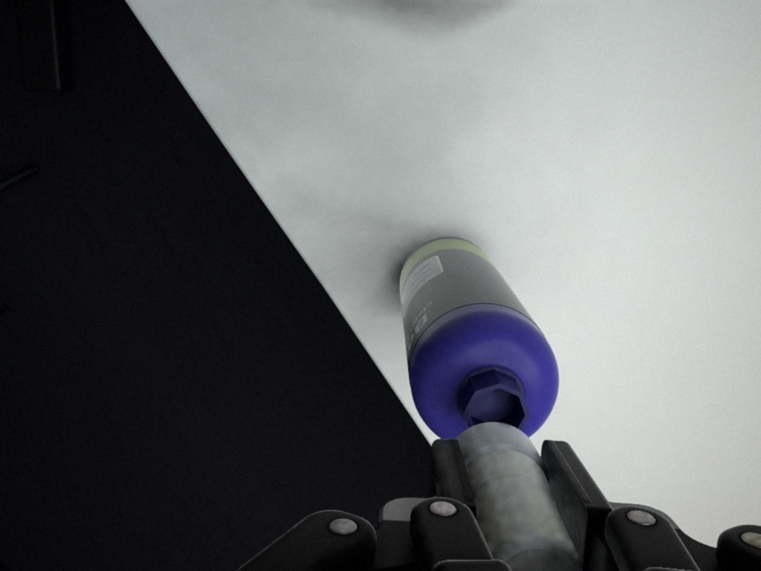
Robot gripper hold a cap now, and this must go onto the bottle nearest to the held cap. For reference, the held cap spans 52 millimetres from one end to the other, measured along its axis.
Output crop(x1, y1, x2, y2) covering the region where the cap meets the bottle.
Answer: crop(340, 261, 650, 571)
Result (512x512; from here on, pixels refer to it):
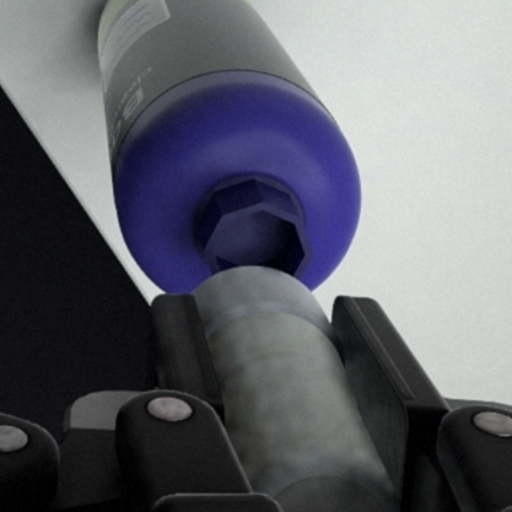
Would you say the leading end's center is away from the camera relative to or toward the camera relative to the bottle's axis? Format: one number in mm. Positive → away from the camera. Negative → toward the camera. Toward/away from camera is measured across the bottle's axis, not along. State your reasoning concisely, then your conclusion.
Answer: Leading end at (249, 339), bottle at (258, 252)
Gap along the axis ≈ 23.9 mm
Pushed straight on, it lands at (227, 269)
Its miss has a component of 6.7 px away from the camera
Scale that way ≈ 5.02 px/mm
Offset = 6.7 / 5.02 = 1.3 mm
Final answer: 1.3
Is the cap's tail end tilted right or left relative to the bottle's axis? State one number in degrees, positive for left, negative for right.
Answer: -2
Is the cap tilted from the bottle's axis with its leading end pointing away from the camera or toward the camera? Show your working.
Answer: Leading end at (249, 339)
30 mm back along its center line: (285, 437)
If it were straight, that would be at (285, 458)
The difference has a component of 19.1 px toward the camera
At about 6.5 px/mm, that's 19.1 / 6.5 = 2.9 mm
Its tail end leans asin(2.9 / 30) = 6° that way, so its leading end points away from the camera
Final answer: Away
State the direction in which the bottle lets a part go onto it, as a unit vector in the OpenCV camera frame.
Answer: [0.00, -0.26, 0.96]
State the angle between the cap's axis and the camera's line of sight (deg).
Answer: 26 degrees
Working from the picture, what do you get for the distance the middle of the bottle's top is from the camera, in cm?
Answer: 20.2 cm
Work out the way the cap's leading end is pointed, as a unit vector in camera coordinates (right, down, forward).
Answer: [0.00, -0.16, 0.99]
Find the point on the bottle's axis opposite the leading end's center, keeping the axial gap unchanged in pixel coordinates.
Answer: (284, 320)
